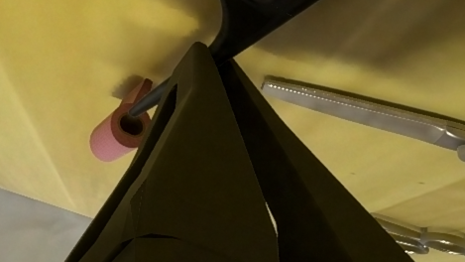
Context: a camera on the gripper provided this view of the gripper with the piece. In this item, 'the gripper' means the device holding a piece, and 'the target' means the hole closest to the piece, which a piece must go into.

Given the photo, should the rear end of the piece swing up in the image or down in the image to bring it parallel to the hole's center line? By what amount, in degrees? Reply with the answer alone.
Down, 1°

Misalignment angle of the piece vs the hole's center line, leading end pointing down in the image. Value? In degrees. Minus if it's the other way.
1

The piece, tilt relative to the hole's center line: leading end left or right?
Left

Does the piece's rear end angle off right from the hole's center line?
Yes

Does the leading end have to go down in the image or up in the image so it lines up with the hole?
Down

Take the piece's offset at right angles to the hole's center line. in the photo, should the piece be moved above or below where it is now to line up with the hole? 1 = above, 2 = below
2
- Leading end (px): (131, 114)
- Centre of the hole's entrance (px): (131, 124)
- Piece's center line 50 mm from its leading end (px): (189, 75)
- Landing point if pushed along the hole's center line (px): (127, 117)
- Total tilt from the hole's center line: 4°
